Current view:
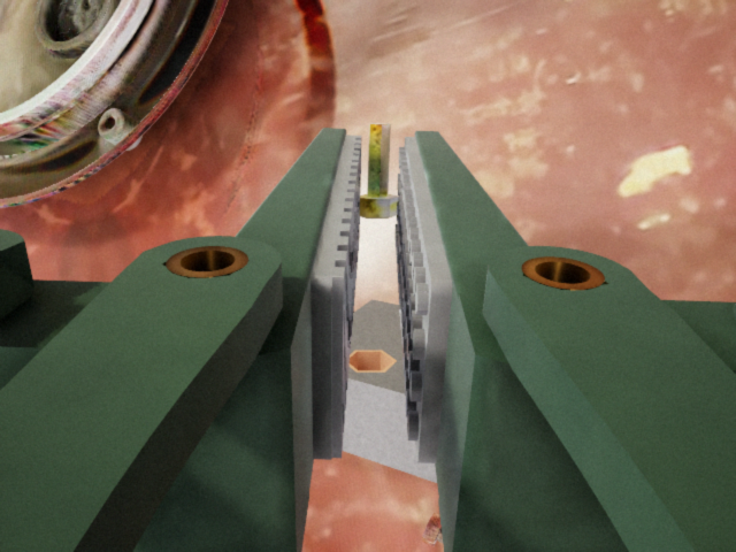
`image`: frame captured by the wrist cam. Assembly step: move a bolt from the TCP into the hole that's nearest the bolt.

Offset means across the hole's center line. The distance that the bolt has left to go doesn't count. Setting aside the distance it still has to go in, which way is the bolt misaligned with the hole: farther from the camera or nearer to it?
Nearer
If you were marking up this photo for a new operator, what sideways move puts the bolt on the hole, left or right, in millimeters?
Left, 2 mm
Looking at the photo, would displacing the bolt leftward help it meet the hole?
Yes
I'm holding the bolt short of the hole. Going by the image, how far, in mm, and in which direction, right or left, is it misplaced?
2 mm, right
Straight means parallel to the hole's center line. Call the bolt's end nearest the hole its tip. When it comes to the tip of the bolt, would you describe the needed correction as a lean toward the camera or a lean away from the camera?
Away
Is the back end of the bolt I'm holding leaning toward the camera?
No.
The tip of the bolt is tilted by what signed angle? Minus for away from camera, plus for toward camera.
+5°
